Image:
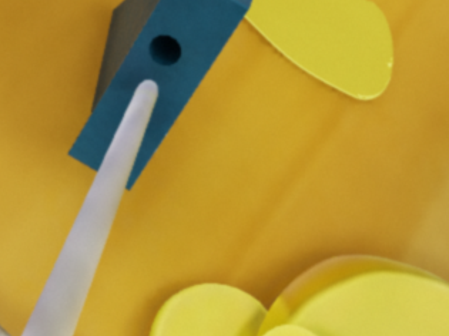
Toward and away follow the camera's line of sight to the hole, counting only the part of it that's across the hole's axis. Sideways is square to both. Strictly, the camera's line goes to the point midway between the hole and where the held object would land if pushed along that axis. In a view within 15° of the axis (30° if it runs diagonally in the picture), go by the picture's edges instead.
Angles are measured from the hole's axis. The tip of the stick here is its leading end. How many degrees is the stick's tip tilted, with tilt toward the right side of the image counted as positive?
-3°
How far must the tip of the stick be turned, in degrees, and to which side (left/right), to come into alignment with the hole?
3 degrees, right
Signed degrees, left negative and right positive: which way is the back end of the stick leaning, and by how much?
+3°
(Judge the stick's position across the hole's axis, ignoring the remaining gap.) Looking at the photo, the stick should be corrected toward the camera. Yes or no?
Yes
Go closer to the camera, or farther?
Closer.
